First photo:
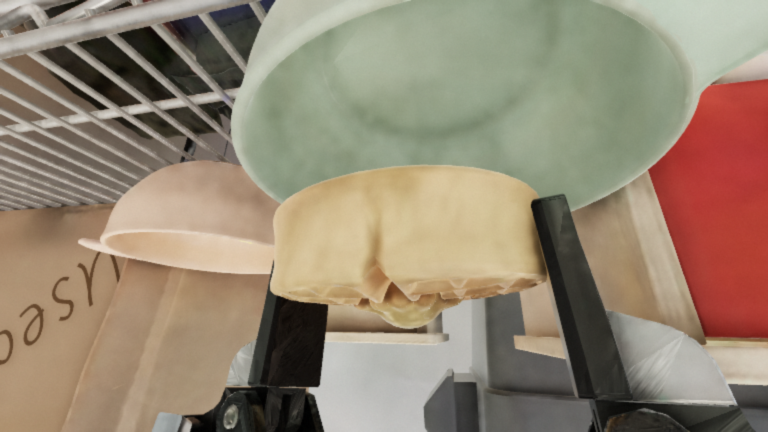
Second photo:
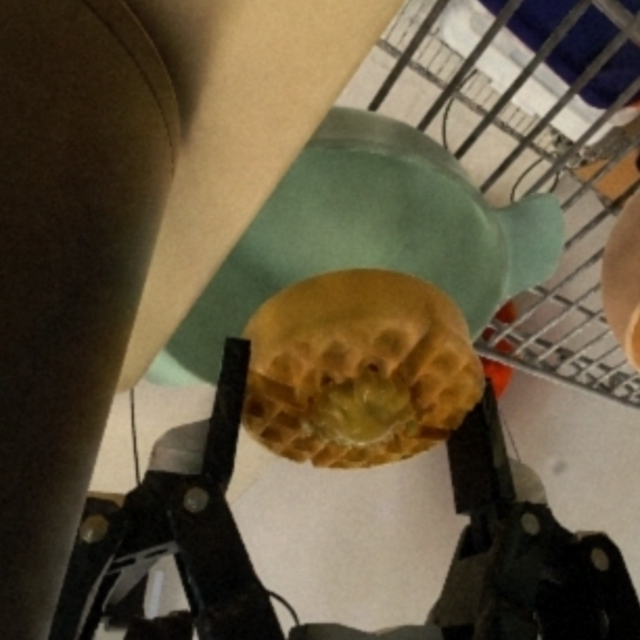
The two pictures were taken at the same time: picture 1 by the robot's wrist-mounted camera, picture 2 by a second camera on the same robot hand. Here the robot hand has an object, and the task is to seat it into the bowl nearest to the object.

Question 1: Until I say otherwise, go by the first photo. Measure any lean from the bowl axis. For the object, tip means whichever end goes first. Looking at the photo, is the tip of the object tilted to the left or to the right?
To the left.
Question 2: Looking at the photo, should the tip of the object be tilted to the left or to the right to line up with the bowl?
To the right.
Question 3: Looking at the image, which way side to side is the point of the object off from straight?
Left
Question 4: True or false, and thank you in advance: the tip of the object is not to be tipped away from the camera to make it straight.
False
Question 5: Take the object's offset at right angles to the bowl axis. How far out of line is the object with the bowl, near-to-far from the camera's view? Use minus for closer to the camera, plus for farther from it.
-2 mm
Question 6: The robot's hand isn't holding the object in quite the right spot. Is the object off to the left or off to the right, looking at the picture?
It's off to the left.
